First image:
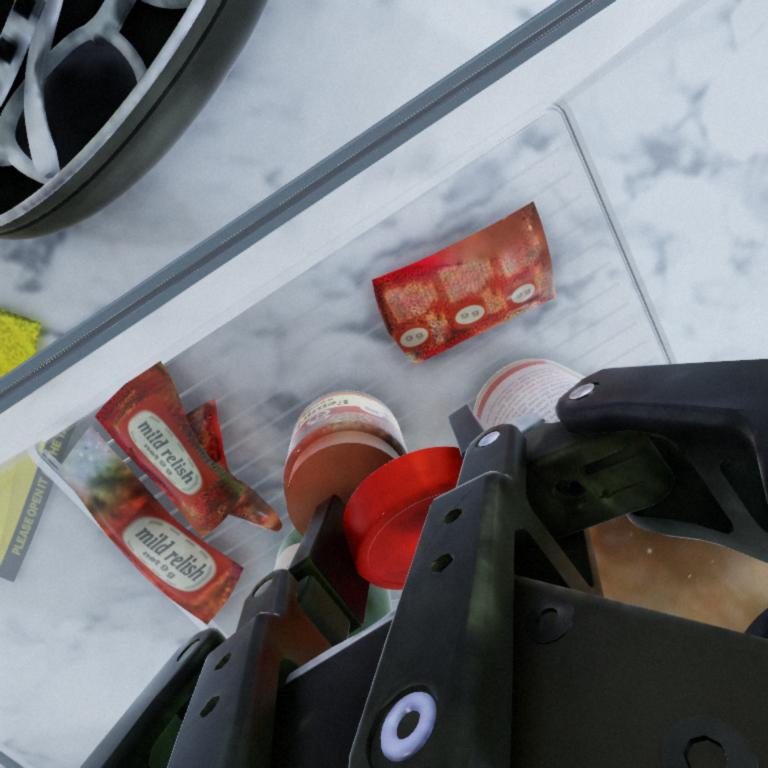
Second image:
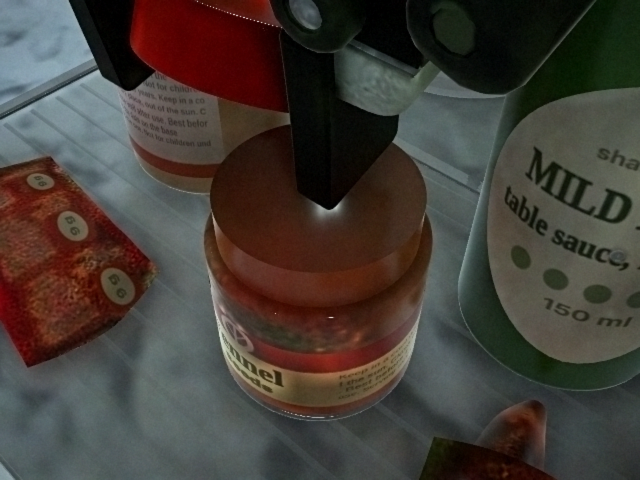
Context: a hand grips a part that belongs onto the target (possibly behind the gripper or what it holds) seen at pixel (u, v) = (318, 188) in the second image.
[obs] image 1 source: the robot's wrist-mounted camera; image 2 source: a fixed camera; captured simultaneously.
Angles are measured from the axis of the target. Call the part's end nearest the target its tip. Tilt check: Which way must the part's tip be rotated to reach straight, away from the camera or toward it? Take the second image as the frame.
The tip must be rotated 17° away from the camera.

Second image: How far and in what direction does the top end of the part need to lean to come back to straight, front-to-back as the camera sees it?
17° toward the camera

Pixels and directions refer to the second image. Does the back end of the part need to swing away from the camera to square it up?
No

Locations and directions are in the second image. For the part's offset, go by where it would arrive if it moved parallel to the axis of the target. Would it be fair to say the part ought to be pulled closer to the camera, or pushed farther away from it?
pulled

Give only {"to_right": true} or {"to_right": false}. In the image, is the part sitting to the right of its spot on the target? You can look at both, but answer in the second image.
{"to_right": false}

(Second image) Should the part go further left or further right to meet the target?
right

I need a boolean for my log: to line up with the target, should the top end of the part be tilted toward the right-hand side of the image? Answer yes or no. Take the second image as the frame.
no

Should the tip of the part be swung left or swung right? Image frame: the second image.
It should be swung right.

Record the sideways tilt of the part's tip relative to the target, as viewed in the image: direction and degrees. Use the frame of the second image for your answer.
Left, 15°
